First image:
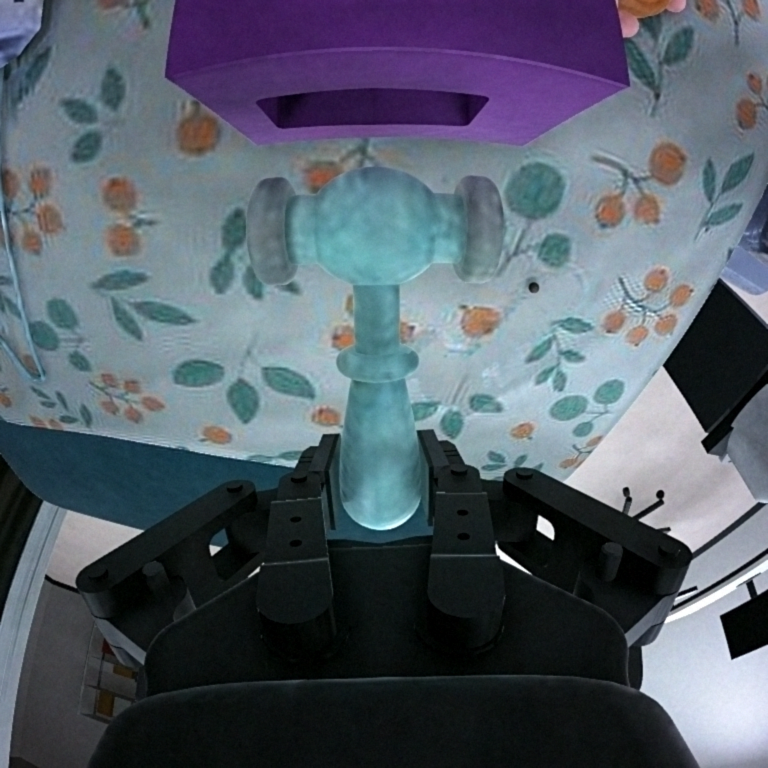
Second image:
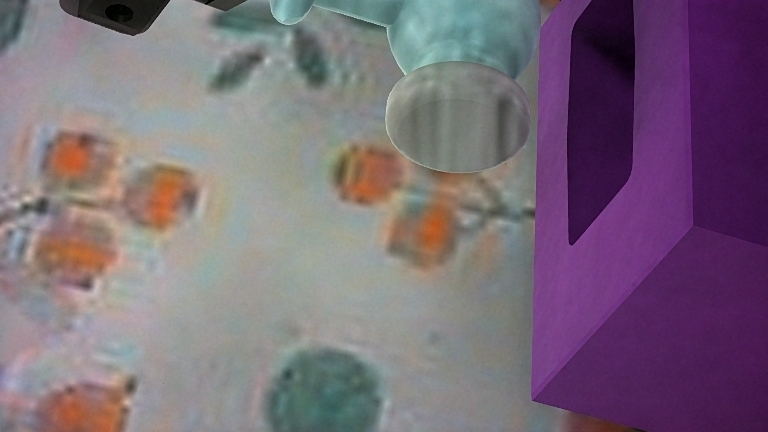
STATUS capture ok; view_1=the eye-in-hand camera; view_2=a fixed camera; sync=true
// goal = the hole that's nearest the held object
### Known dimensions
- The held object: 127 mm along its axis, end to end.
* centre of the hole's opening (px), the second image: (600,97)
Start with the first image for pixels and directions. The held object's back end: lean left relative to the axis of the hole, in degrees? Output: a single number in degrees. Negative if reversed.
0
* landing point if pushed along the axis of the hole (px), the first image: (373,95)
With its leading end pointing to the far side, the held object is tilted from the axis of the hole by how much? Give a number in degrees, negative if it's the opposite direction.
0
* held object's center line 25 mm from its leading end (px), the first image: (375,247)
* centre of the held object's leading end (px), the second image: (533,41)
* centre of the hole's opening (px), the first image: (372,108)
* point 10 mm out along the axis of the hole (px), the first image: (372,135)
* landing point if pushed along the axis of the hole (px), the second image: (623,69)
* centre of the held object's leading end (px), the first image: (374,167)
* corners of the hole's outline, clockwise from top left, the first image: (251,98), (493,94), (466,128), (279,130)
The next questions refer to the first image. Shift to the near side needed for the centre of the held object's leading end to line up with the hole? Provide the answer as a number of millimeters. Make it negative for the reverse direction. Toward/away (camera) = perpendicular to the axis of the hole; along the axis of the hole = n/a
-13.0
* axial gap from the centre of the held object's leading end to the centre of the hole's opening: 24.6 mm
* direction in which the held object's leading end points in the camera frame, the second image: [0.92, 0.26, 0.28]
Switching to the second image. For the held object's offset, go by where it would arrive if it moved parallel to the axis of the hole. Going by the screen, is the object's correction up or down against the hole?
The correction is down on the screen.
